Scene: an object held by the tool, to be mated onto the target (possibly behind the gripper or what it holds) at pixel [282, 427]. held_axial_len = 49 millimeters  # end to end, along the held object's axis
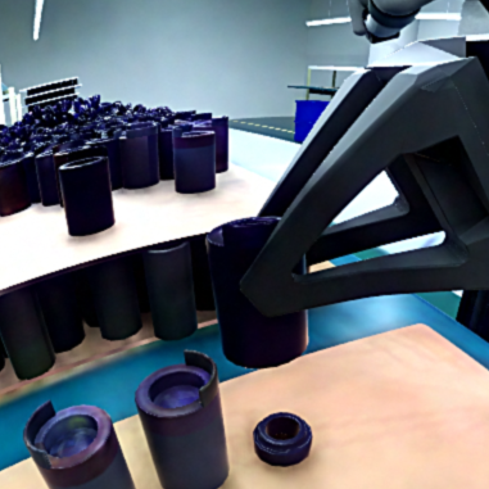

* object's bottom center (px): (265, 345)
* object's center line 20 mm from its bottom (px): (260, 294)
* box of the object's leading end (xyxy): [223, 323, 307, 370]
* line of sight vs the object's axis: 58°
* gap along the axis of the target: 41.1 mm
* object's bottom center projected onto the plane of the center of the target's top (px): (268, 429)
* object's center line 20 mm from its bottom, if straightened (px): (264, 295)
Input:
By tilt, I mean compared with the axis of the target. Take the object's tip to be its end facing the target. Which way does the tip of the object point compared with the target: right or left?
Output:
Right
